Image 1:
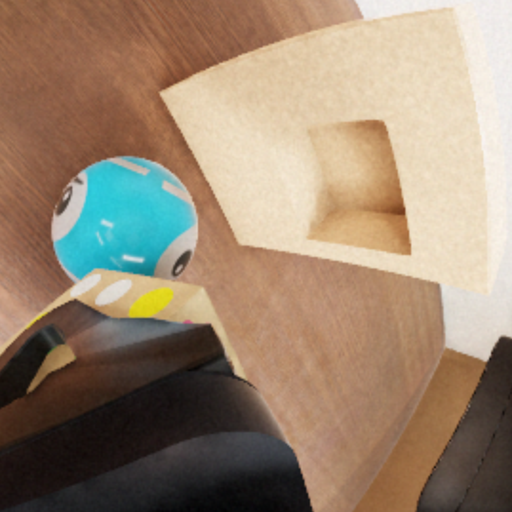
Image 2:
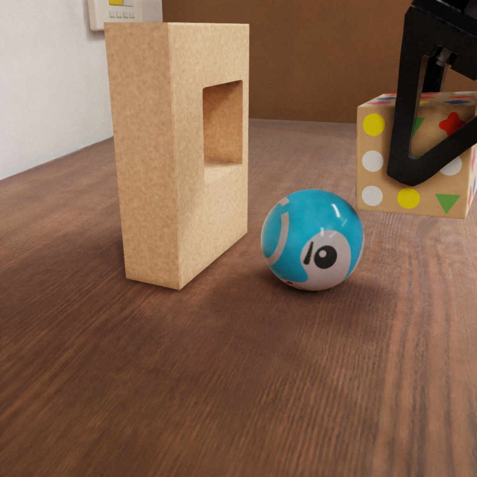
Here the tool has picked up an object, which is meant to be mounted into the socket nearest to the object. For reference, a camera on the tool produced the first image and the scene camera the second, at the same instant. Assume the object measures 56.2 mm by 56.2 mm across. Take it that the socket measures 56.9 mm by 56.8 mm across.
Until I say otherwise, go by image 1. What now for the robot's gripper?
Swing the object's back end 6° away from the camera, pivoting on its leading end. Shift the object 5 mm towards the camera. Then push it straight in.
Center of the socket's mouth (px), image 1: [338, 189]
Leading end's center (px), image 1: [181, 345]
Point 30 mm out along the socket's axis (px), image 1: [299, 228]
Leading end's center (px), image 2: [368, 149]
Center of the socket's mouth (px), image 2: [224, 130]
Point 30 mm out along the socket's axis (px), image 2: [269, 134]
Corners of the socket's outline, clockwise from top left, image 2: [202, 87], [242, 79], [242, 165], [204, 186]
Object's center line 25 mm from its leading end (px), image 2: [414, 150]
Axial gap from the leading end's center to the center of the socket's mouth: 89 mm
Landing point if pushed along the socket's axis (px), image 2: [226, 136]
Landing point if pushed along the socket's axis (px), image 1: [331, 195]
